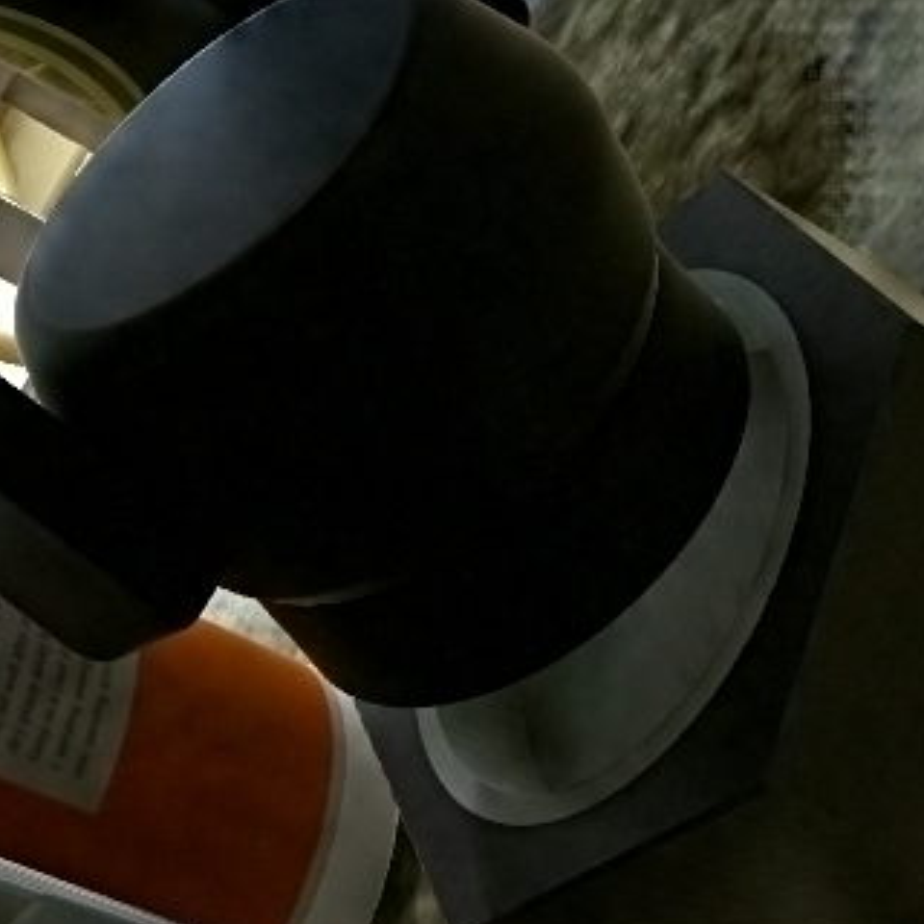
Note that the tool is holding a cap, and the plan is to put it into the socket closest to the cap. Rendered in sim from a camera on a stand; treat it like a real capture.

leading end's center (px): (513, 483)
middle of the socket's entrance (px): (592, 535)
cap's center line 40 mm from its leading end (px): (231, 170)
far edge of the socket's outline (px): (479, 477)
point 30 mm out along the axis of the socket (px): (327, 400)
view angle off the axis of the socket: 58°
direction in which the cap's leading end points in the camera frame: [0.60, 0.65, 0.46]
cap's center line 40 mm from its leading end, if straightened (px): (126, 284)
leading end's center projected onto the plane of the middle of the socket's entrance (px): (614, 534)

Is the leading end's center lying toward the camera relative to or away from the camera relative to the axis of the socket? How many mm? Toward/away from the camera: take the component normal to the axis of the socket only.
toward, 3.2 mm

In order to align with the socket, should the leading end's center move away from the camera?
yes

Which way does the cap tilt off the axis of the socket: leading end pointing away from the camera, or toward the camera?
away

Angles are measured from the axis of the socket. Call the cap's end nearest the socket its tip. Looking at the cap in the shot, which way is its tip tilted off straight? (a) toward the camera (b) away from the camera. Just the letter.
b

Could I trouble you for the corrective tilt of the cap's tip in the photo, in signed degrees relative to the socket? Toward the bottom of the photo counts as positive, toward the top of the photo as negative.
-17°
